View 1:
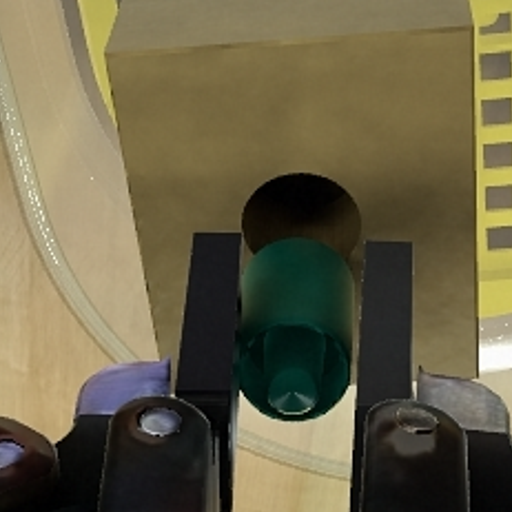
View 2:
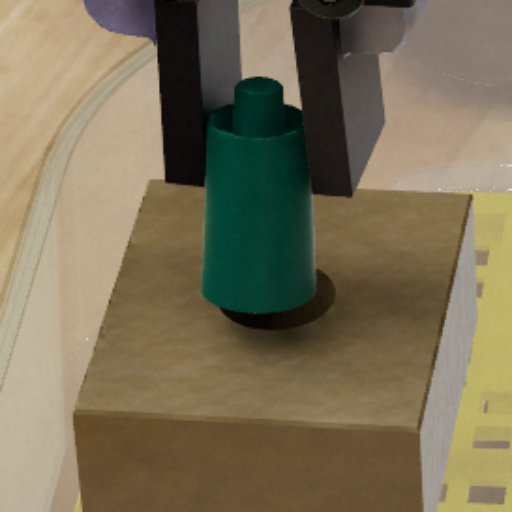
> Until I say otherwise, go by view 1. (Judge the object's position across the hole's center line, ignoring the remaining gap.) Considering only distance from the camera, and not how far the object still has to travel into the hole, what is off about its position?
It is too far from the camera
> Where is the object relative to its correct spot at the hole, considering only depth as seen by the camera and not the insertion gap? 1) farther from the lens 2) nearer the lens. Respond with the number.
1
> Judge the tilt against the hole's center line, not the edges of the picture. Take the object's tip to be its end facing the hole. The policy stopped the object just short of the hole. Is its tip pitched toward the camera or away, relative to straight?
Its tip is pitched away from the camera.
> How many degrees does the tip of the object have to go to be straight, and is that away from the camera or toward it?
12°, toward the camera
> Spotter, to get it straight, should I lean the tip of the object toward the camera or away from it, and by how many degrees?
Toward the camera, 12°
